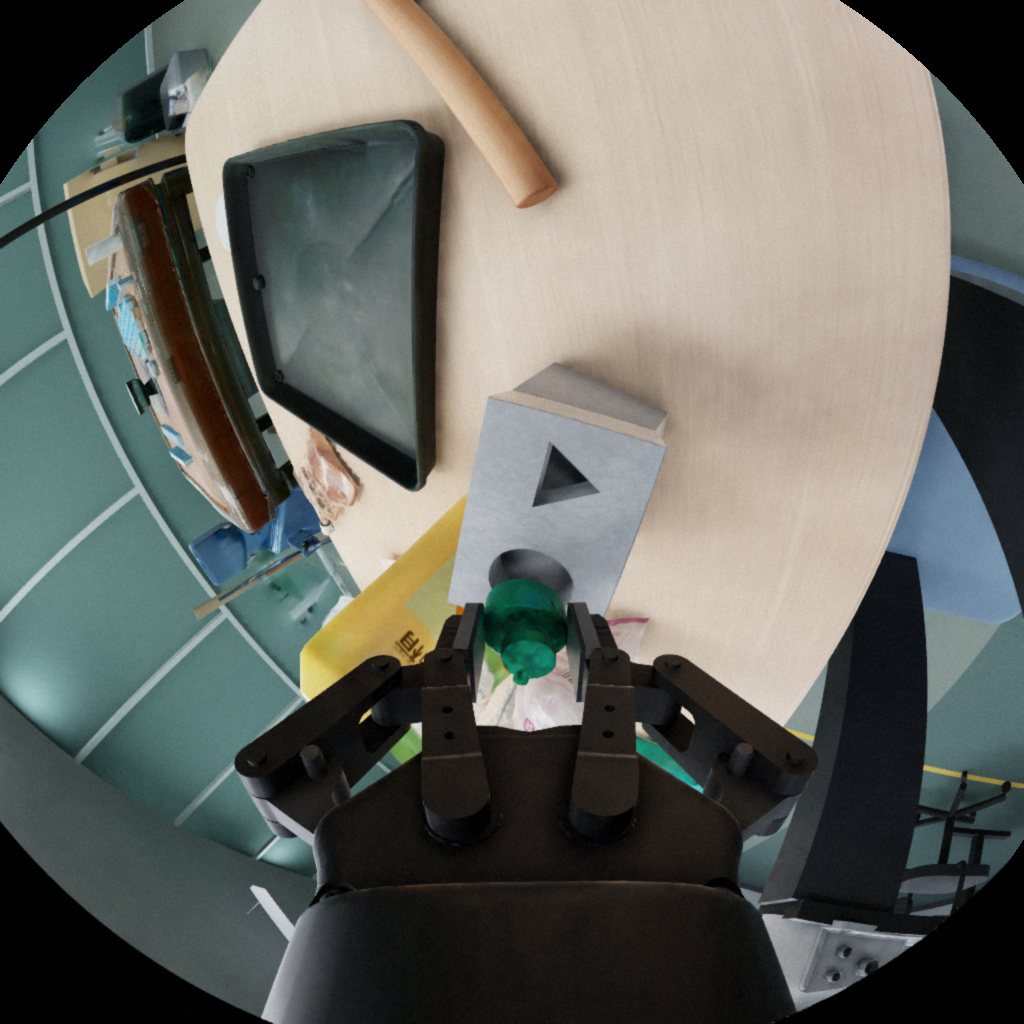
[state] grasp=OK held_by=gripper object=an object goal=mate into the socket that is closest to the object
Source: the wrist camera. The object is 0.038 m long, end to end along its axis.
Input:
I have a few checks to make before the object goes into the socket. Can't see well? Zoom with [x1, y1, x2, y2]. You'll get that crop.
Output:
[380, 520, 590, 730]
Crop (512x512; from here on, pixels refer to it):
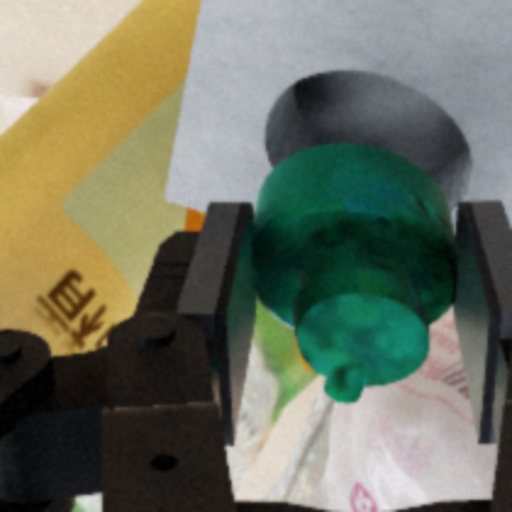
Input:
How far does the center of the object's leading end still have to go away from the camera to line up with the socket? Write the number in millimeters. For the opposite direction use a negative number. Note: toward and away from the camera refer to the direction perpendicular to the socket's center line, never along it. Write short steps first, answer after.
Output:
Leading end at [354, 217], socket at [367, 154]
Gap along the axis ≈ 13.9 mm
Pushed straight in, it lands at [368, 178]
Its miss has a component of 21.9 px farther from the camera
Scale that way ≈ 4.51 px/mm
Offset = 21.9 / 4.51 = 4.9 mm
Answer: -4.9
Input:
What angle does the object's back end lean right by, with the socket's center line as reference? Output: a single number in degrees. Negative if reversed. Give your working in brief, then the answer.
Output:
Leading end at [354, 217]
30 mm back along its center line: [360, 317]
If it were straight, that would be at [317, 320]
The difference has a component of 39.8 px right
At about 6.54 px/mm, that's 39.8 / 6.54 = 6.1 mm
Its back end leans asin(6.1 / 30) = 12° that way, so its leading end points left
Answer: +12
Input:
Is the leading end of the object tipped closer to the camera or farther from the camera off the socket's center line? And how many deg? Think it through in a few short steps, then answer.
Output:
Leading end at [354, 217]
30 mm back along its center line: [360, 317]
If it were straight, that would be at [317, 320]
The difference has a component of 14.3 px closer to the camera
At about 4.93 px/mm, that's 14.3 / 4.93 = 2.9 mm
Its back end leans asin(2.9 / 30) = 6° that way, so its leading end points farther from the camera
Answer: Farther, 6°
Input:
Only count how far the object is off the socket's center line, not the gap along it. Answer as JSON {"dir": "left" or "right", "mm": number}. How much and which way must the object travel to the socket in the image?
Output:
{"dir": "left", "mm": 1.6}
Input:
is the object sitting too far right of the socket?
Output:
yes
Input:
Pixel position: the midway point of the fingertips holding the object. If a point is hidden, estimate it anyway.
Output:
[355, 271]
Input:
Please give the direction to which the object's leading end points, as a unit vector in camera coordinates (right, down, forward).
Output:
[-0.01, -0.31, 0.95]
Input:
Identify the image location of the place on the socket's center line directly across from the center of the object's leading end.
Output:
[353, 192]
